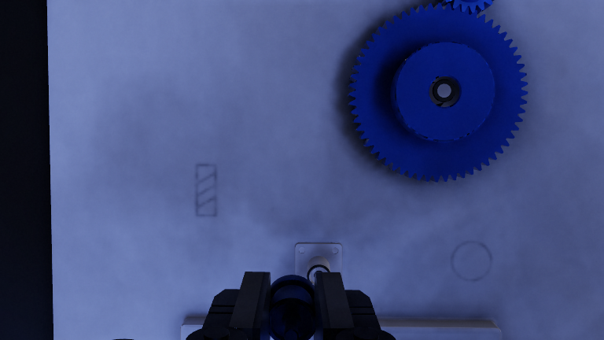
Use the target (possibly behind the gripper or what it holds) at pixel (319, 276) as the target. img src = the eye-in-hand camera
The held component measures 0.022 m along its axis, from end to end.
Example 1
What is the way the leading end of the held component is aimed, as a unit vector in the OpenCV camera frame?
[0.00, -0.21, 0.98]
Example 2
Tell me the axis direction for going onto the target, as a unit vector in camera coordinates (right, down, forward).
[0.02, -0.06, 1.00]
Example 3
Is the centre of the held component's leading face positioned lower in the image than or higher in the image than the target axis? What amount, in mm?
higher, 2.3 mm
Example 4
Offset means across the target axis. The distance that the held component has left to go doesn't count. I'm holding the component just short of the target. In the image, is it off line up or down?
up
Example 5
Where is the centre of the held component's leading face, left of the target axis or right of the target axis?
left
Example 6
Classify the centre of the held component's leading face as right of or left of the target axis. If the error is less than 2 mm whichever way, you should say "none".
left
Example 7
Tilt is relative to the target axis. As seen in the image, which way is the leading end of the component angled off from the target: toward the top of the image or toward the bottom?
top
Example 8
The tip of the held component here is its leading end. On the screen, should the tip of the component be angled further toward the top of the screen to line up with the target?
No
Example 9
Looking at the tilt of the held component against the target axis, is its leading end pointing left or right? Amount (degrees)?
left, 1°
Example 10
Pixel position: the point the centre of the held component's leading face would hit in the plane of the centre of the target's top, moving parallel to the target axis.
(295, 270)
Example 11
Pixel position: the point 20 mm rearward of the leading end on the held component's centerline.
(291, 331)
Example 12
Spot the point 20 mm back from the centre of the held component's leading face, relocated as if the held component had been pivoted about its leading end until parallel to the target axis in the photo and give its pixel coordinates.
(289, 320)
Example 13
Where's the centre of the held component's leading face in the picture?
(292, 297)
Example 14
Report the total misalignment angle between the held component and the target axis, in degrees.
8°
